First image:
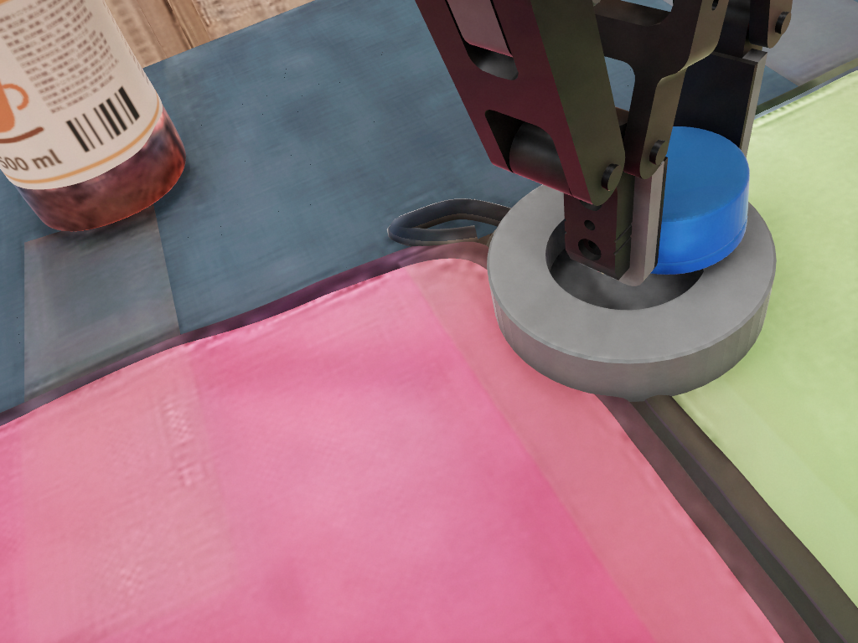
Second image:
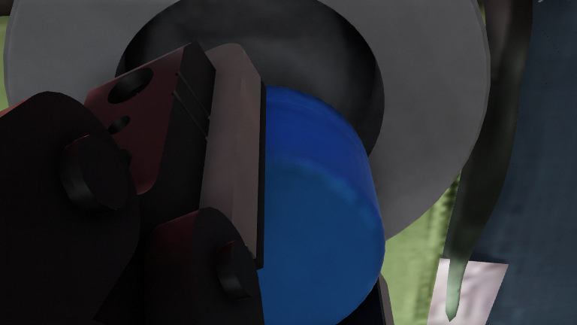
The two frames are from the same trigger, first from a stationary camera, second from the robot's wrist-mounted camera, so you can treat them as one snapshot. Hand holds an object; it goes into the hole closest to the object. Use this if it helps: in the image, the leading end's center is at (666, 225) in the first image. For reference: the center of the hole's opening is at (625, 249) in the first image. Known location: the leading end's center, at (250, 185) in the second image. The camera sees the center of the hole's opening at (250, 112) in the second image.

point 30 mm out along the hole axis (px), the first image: (626, 163)
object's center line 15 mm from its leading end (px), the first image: (666, 181)
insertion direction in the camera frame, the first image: [0.19, 0.63, 0.75]
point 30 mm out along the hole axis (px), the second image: (245, 244)
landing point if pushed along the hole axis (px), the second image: (250, 175)
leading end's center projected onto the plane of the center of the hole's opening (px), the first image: (666, 232)

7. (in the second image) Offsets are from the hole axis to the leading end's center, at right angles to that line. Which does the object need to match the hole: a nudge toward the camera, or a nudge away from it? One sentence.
It needs a nudge toward the camera.

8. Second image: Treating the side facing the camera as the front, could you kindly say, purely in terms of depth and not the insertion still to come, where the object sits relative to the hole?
Behind it

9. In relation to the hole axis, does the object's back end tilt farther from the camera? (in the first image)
yes

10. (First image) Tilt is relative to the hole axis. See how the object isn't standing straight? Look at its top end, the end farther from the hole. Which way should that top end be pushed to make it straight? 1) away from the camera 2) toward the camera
2
